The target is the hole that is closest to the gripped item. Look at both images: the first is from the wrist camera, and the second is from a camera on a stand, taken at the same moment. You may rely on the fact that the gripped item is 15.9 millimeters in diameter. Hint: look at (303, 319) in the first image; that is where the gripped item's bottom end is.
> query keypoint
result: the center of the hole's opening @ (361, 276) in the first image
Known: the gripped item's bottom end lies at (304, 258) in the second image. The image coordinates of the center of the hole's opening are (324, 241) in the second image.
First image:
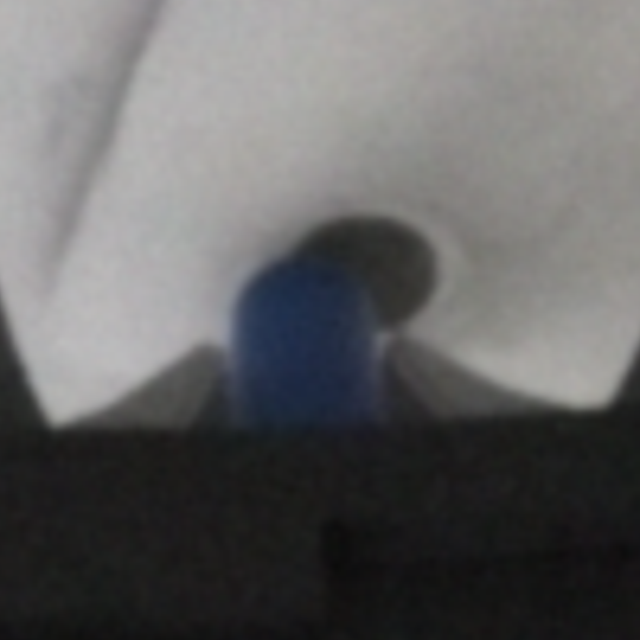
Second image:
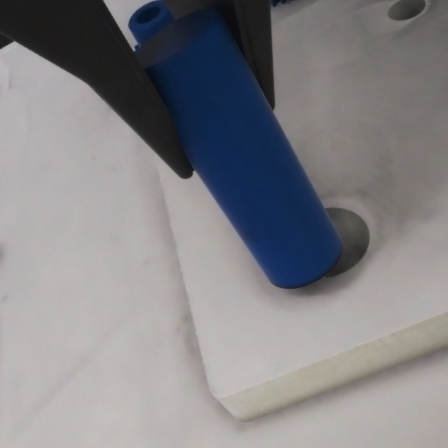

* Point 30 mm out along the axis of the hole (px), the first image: (373, 450)
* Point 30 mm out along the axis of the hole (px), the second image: (282, 137)
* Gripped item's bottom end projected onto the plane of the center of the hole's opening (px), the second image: (309, 270)
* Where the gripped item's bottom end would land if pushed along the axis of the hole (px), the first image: (302, 298)
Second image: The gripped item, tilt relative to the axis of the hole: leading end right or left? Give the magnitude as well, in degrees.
Right, 5°
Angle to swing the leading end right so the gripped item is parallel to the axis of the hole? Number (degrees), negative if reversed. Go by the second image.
-5
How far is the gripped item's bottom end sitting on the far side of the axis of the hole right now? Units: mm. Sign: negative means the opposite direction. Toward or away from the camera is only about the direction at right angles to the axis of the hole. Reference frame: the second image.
-5.2
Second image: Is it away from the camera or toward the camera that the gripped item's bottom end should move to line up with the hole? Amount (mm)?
Away, 5.2 mm
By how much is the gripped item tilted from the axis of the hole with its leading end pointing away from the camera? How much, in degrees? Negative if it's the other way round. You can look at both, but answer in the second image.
-13
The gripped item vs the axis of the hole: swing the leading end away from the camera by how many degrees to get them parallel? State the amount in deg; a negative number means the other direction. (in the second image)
13
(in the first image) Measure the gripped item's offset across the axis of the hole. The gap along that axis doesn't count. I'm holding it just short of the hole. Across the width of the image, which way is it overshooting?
To the left.
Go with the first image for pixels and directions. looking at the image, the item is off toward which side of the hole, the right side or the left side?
the left side
